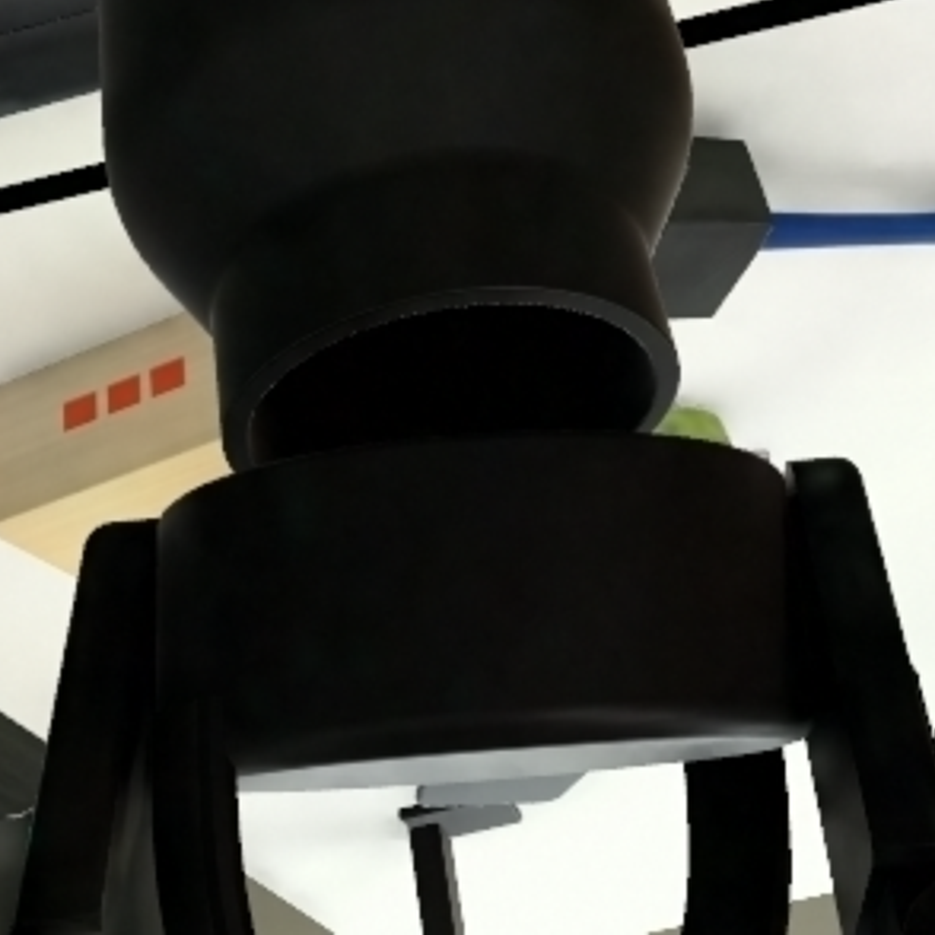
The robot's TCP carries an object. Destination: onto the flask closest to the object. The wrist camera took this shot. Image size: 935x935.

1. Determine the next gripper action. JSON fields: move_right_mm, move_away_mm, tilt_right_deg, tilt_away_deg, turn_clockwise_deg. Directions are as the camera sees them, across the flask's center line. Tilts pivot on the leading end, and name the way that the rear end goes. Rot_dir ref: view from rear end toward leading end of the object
{"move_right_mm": -0.2, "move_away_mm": 15.1, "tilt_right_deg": 6, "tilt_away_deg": -13, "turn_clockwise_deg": 0}
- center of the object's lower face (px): (473, 508)
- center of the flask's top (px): (455, 421)
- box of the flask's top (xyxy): [221, 288, 680, 527]
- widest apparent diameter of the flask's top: 464 px
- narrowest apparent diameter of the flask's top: 224 px
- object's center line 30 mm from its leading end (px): (495, 839)
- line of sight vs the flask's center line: 61 deg
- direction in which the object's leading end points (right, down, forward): [-0.07, -0.93, 0.37]
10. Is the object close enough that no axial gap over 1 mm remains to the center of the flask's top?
no
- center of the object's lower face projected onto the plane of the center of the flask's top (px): (445, 352)
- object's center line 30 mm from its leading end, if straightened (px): (529, 824)
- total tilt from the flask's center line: 15 deg
